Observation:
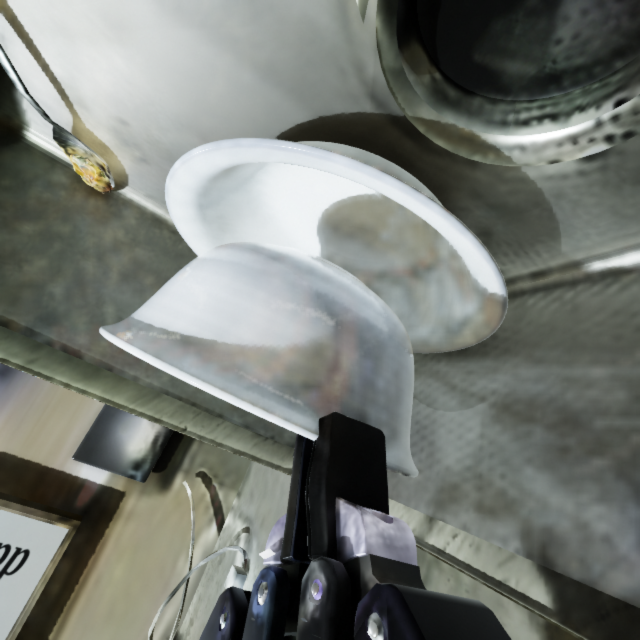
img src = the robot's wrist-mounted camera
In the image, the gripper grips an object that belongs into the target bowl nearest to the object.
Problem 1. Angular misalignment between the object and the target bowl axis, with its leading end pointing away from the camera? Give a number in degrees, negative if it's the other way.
-6.4
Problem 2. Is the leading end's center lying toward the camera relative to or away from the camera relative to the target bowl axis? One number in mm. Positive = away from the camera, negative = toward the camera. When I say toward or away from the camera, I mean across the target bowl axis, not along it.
-15.5
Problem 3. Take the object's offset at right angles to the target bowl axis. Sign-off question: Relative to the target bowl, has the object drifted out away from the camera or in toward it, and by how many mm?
In toward the camera, 15.5 mm
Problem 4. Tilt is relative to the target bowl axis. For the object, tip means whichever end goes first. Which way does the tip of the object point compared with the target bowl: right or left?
Right
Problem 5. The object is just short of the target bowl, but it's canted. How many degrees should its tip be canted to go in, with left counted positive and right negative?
+1.8°
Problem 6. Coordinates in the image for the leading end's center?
(320, 279)
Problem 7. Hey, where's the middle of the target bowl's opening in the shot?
(327, 280)
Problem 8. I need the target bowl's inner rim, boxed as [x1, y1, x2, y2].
[177, 154, 495, 350]
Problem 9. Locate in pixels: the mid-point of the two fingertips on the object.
(340, 428)
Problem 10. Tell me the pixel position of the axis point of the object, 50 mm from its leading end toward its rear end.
(277, 371)
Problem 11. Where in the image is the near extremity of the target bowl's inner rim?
(371, 182)
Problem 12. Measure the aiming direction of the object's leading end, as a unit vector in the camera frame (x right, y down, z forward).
[0.41, -0.89, 0.21]
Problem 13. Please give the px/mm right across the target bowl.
1.8
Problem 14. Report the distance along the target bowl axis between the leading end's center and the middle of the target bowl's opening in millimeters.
8.1 mm
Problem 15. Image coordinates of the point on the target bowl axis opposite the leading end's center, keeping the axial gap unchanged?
(321, 293)
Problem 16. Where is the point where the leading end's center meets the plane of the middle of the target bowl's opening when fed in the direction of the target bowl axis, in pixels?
(326, 266)
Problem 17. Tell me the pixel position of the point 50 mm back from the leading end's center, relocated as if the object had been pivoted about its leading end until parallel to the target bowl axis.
(280, 372)
